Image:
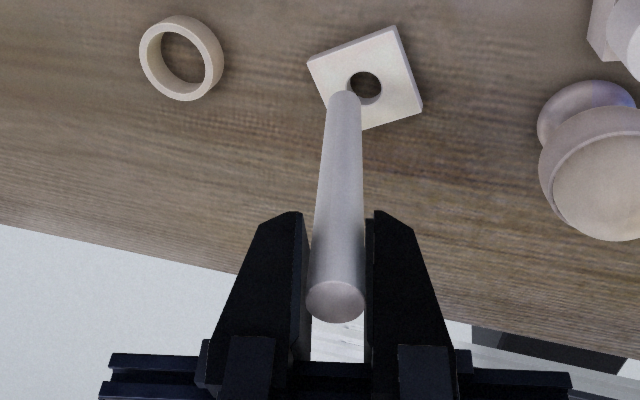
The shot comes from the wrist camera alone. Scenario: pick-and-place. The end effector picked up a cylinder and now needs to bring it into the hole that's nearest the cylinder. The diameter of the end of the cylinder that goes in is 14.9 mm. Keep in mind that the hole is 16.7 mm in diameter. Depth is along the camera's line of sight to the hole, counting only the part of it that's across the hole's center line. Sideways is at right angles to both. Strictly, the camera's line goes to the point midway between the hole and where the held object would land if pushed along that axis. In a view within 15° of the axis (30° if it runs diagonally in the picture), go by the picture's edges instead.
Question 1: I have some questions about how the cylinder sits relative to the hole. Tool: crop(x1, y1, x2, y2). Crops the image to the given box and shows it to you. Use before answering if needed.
crop(280, 40, 420, 180)
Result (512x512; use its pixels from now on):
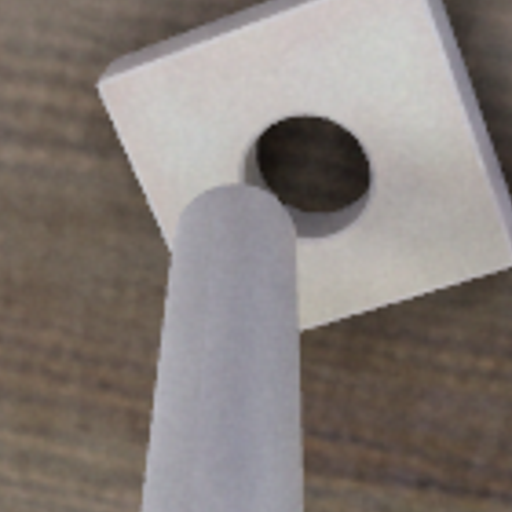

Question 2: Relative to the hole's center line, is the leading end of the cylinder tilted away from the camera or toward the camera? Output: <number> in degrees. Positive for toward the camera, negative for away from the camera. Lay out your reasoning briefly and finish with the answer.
Leading end at [235, 241]
50 mm back along its center line: [218, 453]
If it were straight, that would be at [136, 448]
The difference has a component of 25.1 px toward the camera
At about 8.6 px/mm, that's 25.1 / 8.6 = 2.9 mm
Its back end leans asin(2.9 / 50) = 3° that way, so its leading end points away from the camera
Answer: -3

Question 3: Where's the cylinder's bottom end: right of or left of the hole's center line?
Left

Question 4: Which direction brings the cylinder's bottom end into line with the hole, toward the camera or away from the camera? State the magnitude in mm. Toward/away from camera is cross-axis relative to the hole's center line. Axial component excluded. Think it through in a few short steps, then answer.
Leading end at [235, 241], hole at [307, 178]
Gap along the axis ≈ 29.0 mm
Pushed straight in, it lands at [277, 152]
Its miss has a component of 11.5 px toward the camera
Scale that way ≈ 7.07 px/mm
Offset = 11.5 / 7.07 = 1.6 mm
Answer: Away, 1.6 mm

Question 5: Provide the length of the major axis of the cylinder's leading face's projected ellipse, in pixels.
123 px

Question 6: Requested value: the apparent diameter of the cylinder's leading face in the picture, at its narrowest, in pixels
114 px

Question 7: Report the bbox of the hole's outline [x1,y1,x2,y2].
[244, 116, 370, 238]

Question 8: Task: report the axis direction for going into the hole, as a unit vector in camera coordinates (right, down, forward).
[0.23, -0.56, 0.79]

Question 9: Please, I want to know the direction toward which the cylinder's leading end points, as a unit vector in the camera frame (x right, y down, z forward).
[0.07, -0.57, 0.82]

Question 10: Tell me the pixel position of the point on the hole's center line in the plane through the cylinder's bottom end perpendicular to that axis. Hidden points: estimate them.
[268, 269]
